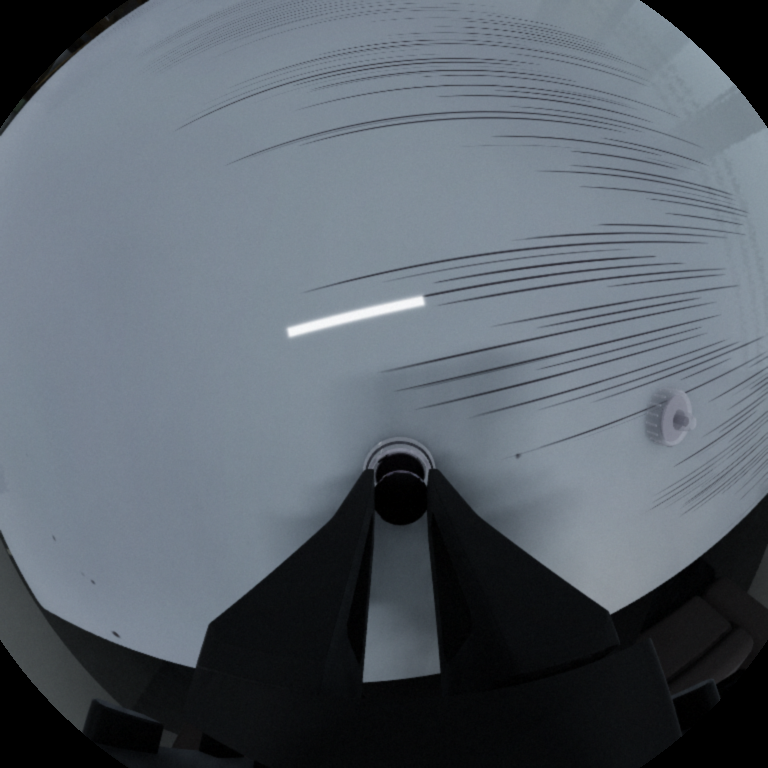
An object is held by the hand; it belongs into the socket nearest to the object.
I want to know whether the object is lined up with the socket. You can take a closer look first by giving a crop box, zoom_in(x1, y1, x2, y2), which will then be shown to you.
zoom_in(360, 430, 480, 550)
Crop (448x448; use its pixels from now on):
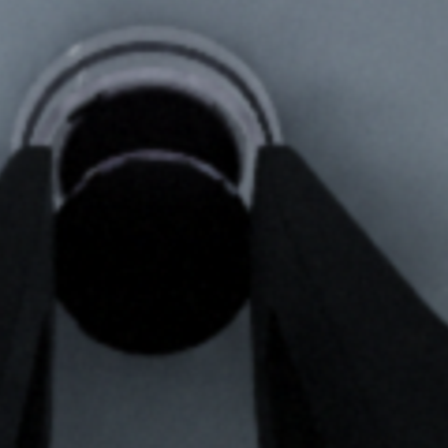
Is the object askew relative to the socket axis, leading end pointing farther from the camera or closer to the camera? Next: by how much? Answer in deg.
Farther, 12 degrees
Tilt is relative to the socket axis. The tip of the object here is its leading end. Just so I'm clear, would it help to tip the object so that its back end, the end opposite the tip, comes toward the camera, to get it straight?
No
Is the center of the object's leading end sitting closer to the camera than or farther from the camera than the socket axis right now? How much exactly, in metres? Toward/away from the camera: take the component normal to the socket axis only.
Farther, 0.0024 m
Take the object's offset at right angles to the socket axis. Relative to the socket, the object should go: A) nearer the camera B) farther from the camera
A
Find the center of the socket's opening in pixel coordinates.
(149, 182)
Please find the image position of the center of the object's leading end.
(152, 250)
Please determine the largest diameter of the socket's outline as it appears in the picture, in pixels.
215 px
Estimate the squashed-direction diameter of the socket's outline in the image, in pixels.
194 px
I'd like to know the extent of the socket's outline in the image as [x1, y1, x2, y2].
[41, 82, 255, 276]
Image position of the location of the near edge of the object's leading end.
(142, 149)
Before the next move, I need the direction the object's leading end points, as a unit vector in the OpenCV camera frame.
[0.02, 0.10, 0.99]
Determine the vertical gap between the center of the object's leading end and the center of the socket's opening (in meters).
0.0112 m
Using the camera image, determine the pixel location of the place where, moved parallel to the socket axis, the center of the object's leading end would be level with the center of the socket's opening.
(148, 203)
